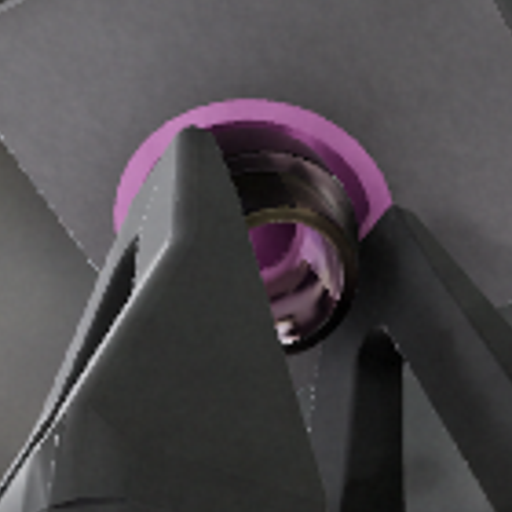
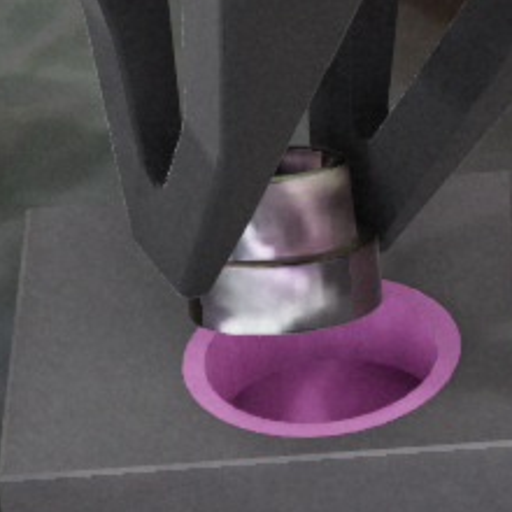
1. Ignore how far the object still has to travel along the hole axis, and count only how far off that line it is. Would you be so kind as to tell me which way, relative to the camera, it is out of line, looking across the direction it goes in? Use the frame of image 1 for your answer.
Toward the camera
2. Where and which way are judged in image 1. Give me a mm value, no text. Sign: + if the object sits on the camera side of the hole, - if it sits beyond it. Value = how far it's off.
3.9
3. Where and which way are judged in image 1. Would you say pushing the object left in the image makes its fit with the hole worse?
Yes
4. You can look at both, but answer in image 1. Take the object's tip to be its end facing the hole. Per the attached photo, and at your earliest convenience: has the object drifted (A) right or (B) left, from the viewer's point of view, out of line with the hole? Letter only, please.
B
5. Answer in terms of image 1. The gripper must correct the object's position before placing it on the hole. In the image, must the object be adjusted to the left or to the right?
To the right
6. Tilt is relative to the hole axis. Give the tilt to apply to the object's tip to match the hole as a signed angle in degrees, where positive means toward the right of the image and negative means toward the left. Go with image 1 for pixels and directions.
+15.0°
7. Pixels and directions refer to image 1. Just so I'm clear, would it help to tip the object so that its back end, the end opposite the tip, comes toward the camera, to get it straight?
No
